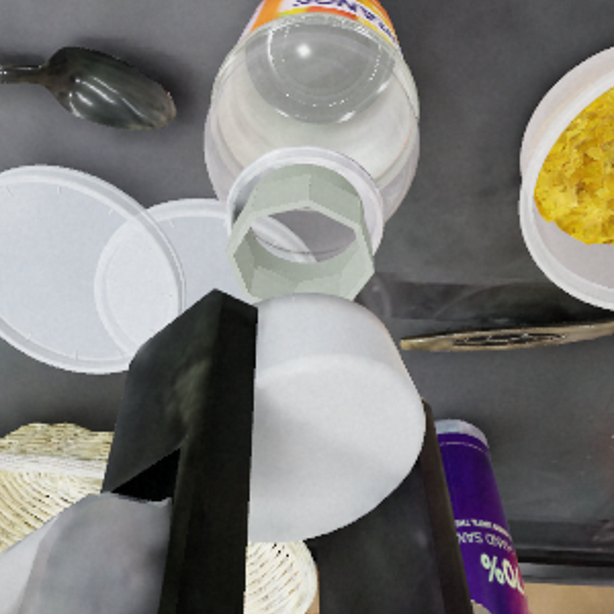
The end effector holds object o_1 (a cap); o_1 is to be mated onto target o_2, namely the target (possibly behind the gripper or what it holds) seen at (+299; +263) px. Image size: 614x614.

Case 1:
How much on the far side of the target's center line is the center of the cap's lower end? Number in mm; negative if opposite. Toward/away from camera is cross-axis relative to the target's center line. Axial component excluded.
1.7
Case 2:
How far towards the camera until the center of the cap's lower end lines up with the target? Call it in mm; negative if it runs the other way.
1.7
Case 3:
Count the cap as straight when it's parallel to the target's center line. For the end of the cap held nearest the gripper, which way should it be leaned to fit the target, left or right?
left
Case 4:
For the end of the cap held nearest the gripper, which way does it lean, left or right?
right
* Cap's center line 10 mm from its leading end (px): [304, 437]
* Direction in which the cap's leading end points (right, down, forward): [-0.24, -0.40, 0.89]
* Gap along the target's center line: 27.7 mm
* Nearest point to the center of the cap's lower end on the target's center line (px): [289, 375]
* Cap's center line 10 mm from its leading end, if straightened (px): [284, 441]
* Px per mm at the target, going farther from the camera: 4.1
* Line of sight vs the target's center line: 38 deg
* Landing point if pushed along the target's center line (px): [299, 270]
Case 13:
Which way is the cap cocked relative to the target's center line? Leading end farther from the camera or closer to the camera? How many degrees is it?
Farther, 4 deg
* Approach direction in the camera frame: [0.04, -0.46, 0.89]
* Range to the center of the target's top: 11.6 cm
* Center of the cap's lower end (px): [289, 383]
